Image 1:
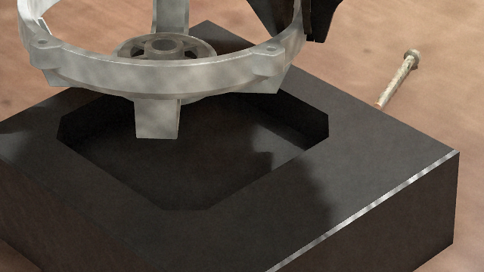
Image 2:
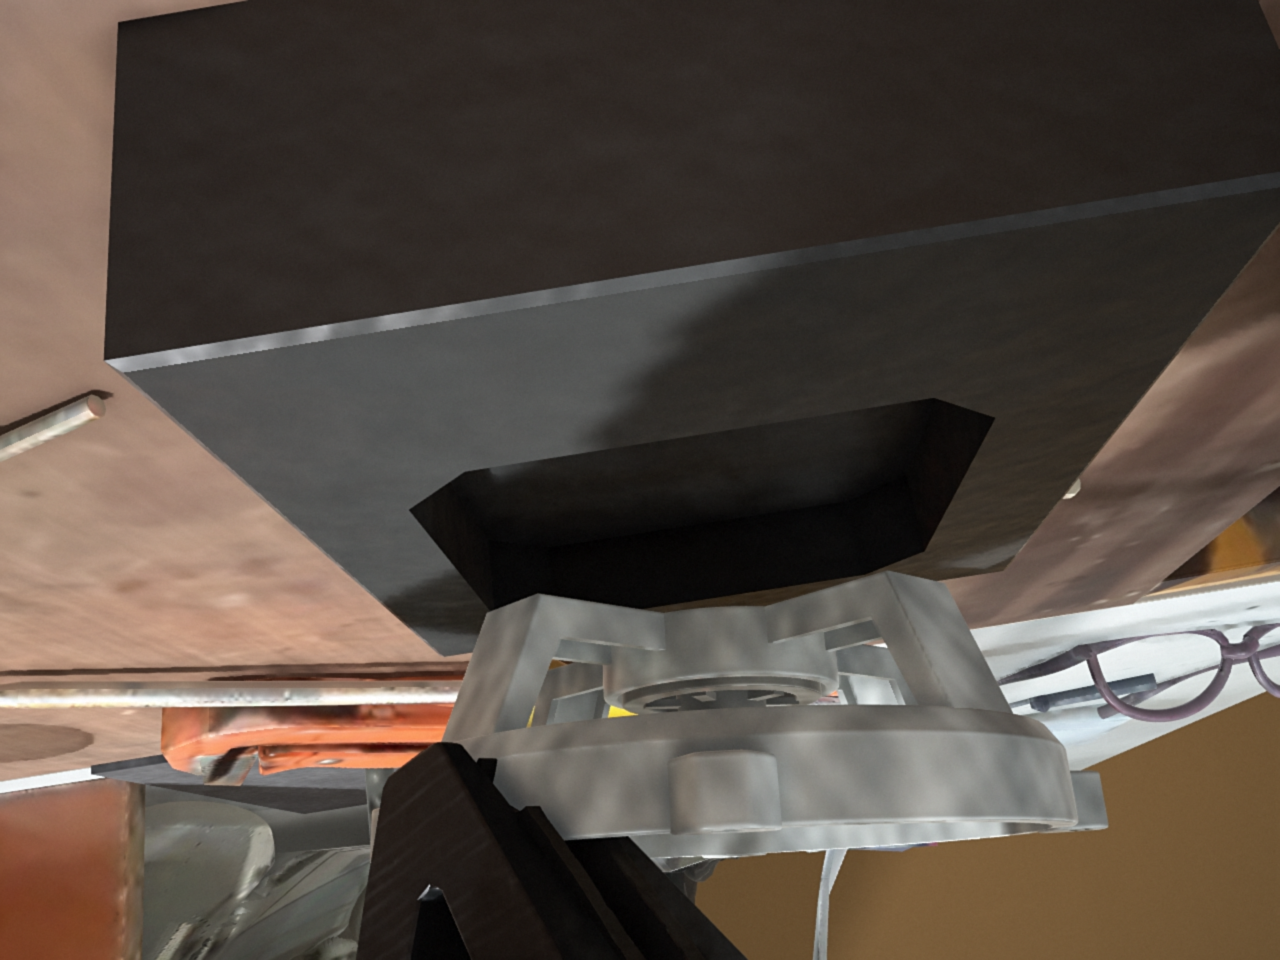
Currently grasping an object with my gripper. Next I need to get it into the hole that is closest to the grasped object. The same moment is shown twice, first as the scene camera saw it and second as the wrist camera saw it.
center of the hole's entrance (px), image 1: (193, 126)
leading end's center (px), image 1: (164, 81)
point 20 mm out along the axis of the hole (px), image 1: (189, 72)
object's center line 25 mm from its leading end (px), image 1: (164, 9)
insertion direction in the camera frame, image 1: [0.03, 0.82, 0.57]
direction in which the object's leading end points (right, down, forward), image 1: [-0.03, 0.86, 0.51]
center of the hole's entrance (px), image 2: (705, 533)
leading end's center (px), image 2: (716, 633)
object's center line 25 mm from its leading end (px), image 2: (729, 814)
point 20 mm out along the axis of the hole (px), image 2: (729, 678)
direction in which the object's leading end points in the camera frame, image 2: [-0.04, -0.94, 0.34]
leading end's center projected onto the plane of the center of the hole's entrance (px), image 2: (705, 562)
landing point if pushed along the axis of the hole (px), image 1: (166, 109)
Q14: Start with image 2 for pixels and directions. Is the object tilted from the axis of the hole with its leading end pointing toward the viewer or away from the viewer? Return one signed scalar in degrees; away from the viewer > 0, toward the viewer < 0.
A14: -1
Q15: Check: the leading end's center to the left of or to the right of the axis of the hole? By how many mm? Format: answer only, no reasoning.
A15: left, 1 mm
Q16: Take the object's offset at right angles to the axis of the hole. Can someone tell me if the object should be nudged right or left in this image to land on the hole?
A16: It should be nudged right.
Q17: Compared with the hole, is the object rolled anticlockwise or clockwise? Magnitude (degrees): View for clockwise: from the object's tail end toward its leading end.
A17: anticlockwise, 1 degree
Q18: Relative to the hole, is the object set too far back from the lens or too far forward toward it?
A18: Too far back from the lens, 13 mm.
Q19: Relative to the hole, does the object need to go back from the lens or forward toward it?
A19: Forward toward the lens, 13 mm.
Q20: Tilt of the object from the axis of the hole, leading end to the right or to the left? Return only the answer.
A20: right
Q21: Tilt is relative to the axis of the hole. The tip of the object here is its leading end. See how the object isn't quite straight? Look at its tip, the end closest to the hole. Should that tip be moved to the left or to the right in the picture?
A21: Left
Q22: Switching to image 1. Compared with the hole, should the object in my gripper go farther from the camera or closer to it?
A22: It should go closer to the camera.
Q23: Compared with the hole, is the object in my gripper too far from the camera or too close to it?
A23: It's too far from the camera.
